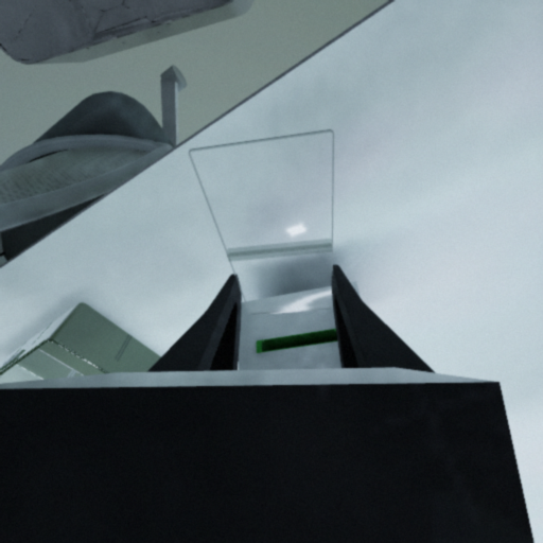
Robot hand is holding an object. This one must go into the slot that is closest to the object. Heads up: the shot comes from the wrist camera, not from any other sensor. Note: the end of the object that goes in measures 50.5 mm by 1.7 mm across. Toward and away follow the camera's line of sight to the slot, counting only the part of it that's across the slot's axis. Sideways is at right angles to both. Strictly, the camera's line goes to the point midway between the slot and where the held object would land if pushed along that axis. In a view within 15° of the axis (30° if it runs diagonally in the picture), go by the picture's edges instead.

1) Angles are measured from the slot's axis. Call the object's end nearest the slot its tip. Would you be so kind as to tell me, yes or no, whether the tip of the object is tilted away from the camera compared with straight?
No

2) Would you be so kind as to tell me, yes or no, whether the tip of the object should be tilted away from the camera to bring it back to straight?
Yes

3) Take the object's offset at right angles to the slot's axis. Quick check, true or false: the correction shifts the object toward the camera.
True

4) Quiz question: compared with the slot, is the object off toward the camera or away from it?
Away from it

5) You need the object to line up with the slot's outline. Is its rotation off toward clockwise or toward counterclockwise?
It's off toward clockwise.

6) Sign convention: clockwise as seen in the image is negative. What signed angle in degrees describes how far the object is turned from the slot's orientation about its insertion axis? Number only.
-3

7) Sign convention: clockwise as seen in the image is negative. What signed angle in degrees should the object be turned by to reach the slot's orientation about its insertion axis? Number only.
3

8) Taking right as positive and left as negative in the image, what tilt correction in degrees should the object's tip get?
10°

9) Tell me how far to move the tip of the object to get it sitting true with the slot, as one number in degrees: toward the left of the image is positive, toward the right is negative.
-10°
